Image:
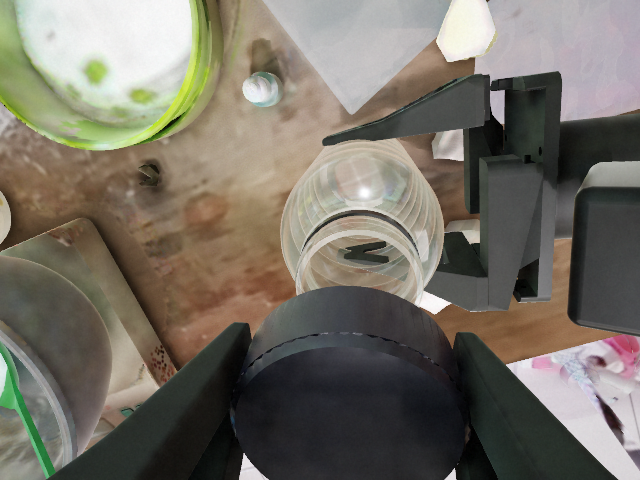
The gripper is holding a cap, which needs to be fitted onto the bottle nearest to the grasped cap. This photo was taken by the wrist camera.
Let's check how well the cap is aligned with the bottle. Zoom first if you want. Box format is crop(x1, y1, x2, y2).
crop(170, 90, 560, 480)
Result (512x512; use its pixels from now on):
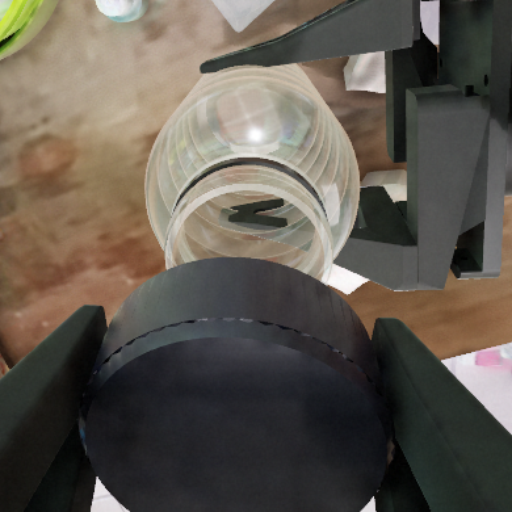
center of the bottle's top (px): (247, 262)
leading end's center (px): (235, 371)
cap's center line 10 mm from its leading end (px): (233, 428)
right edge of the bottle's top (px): (332, 266)
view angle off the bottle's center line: 26 degrees
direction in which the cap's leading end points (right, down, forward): [0.10, -0.43, 0.90]
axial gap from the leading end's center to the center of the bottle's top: 42.8 mm
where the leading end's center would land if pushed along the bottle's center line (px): (242, 246)
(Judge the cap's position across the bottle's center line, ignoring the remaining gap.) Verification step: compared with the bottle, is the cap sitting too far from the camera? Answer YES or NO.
NO
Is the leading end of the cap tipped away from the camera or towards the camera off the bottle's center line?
towards
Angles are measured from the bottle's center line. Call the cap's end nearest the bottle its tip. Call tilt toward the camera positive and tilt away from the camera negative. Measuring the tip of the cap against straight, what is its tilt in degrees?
+6°
